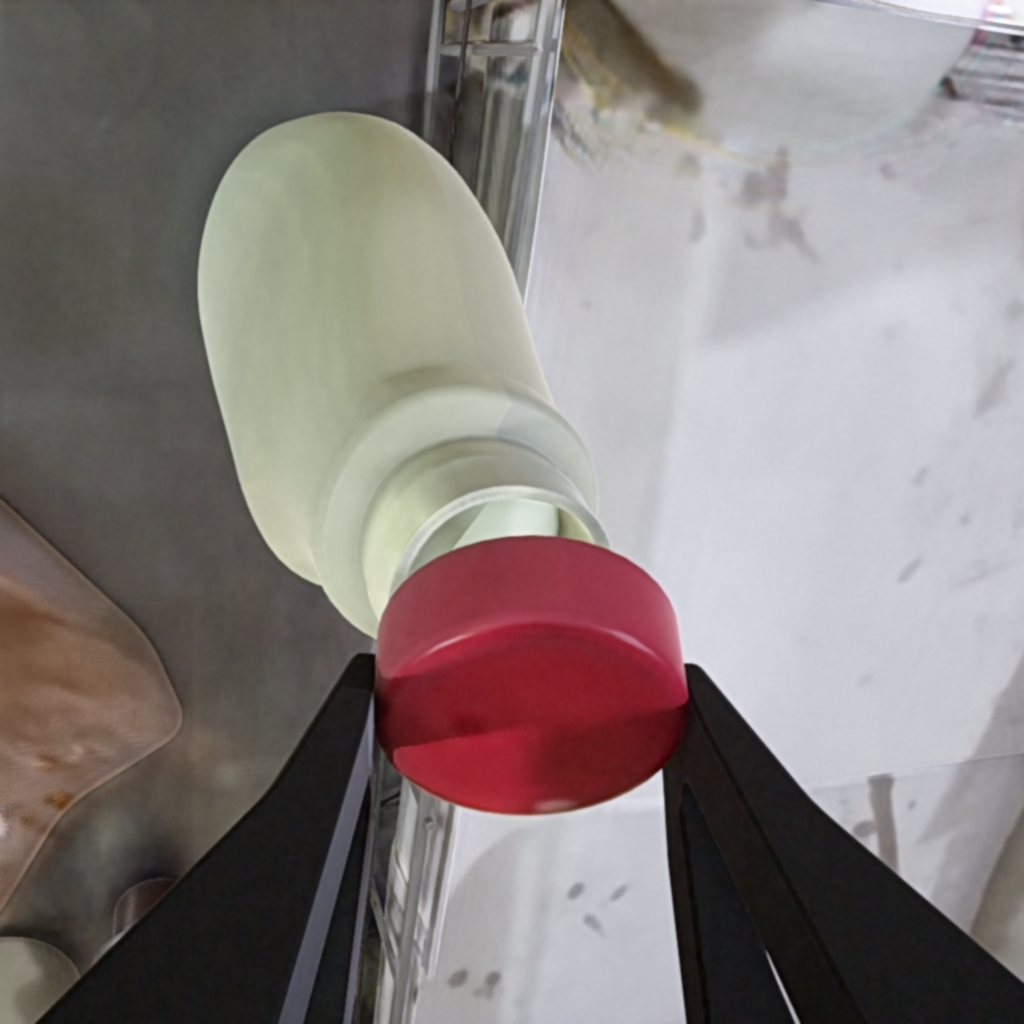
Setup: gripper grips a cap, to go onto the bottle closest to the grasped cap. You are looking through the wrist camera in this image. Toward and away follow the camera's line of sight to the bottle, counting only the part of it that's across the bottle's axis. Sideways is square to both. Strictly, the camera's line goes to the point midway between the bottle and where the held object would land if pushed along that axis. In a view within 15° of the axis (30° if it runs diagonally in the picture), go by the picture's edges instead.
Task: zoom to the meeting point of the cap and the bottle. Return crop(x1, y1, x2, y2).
crop(210, 290, 780, 860)
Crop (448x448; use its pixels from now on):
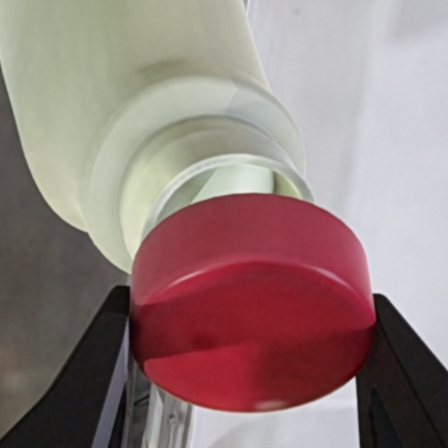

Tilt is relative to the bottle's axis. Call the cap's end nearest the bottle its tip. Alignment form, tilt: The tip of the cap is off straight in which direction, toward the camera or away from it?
The tip is off straight by 7° toward the camera.

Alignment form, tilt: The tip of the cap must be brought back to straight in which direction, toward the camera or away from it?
The tip must be brought back 7° away from the camera.

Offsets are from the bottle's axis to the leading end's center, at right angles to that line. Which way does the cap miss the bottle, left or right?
left

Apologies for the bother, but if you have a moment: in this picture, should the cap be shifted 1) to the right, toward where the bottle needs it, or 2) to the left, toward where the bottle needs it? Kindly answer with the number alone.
1
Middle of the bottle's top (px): [230, 239]
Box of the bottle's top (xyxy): [138, 153, 317, 318]
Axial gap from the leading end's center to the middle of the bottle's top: 14 mm
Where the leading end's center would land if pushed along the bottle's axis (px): [225, 238]
